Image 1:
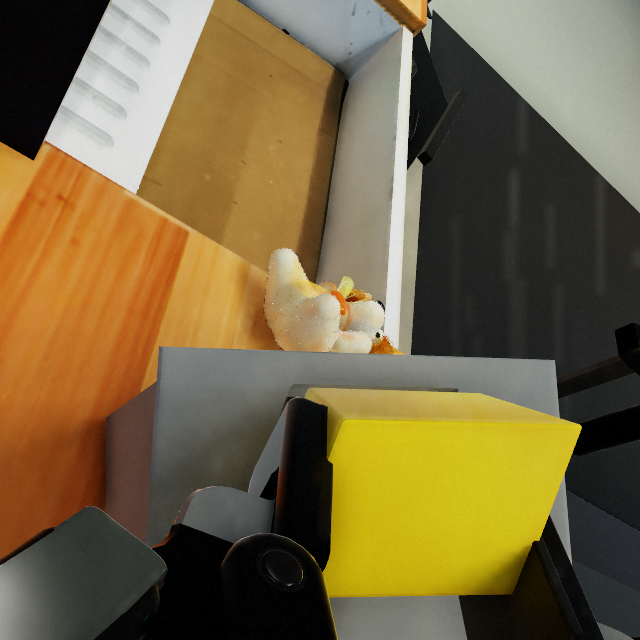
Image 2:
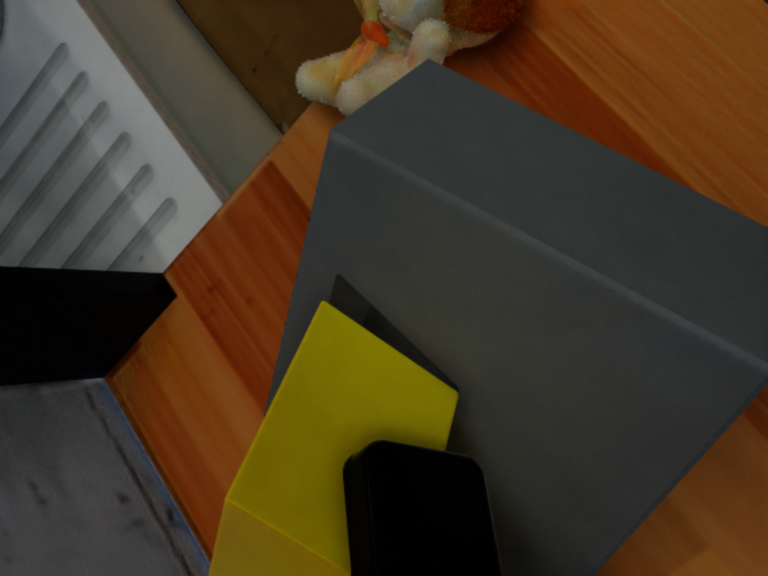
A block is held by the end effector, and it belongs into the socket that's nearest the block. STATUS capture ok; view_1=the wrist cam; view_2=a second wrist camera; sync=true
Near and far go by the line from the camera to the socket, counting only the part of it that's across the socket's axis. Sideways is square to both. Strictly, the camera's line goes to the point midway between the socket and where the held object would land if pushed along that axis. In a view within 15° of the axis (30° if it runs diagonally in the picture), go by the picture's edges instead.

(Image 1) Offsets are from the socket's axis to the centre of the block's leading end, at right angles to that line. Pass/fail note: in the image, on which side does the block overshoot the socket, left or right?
Right

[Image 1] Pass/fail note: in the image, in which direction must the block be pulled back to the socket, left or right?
Left

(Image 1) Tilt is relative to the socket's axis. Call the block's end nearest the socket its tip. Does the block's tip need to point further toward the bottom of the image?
Yes

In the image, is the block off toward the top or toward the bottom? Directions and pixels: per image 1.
Bottom

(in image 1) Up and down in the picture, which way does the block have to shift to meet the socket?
Up

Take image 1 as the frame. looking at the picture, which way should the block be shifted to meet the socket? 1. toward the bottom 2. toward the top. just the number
2
